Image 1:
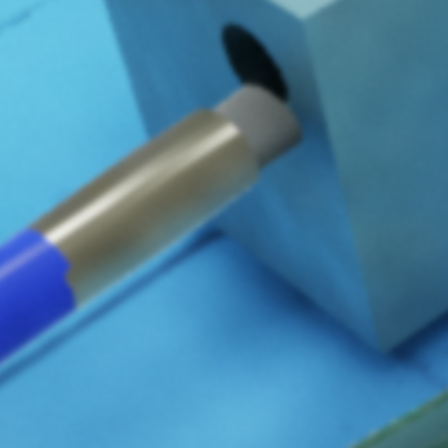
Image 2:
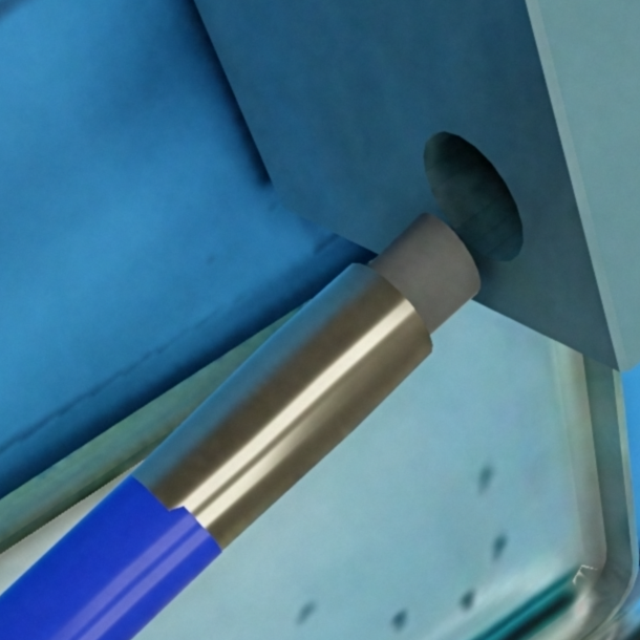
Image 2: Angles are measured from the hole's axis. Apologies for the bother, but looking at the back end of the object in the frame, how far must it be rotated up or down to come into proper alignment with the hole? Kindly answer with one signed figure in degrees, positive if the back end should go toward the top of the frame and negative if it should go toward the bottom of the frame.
+6°
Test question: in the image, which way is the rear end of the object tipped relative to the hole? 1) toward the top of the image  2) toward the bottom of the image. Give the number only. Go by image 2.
2
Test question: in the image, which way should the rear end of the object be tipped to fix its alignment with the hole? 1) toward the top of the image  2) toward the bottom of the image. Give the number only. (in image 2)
1
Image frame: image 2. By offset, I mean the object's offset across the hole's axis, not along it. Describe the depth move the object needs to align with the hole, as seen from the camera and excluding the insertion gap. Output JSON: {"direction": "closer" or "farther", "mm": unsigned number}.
{"direction": "closer", "mm": 4.4}
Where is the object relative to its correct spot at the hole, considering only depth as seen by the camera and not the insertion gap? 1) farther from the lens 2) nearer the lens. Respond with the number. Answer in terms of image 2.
1
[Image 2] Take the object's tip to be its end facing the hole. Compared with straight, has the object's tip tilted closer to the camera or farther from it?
Closer to the camera.
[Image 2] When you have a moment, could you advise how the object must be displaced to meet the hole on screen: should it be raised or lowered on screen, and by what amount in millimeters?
Raised, 2.2 mm
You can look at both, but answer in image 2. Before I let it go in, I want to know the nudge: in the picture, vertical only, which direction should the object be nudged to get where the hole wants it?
Up
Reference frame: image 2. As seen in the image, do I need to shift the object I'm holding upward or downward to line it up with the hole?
upward
